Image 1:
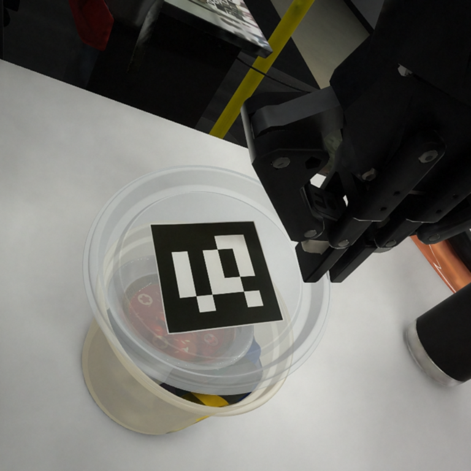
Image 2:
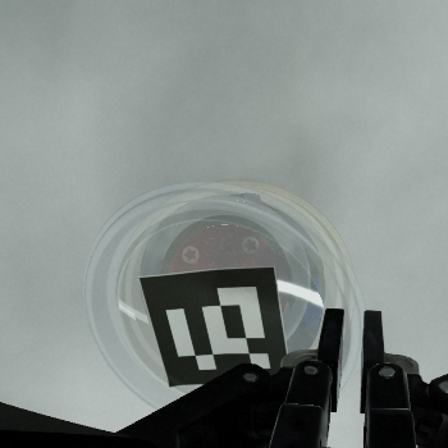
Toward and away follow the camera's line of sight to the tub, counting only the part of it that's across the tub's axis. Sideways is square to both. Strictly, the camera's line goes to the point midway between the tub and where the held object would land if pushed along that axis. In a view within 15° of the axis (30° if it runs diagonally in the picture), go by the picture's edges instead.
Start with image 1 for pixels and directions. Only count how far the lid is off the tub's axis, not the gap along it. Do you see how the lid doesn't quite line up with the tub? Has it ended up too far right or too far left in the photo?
It's ended up too far left.
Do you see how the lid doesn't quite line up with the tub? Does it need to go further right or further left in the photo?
It needs to go further right.
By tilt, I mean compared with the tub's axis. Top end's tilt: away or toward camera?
toward
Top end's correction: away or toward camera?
away
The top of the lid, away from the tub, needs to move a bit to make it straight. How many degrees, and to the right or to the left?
6.3° to the right
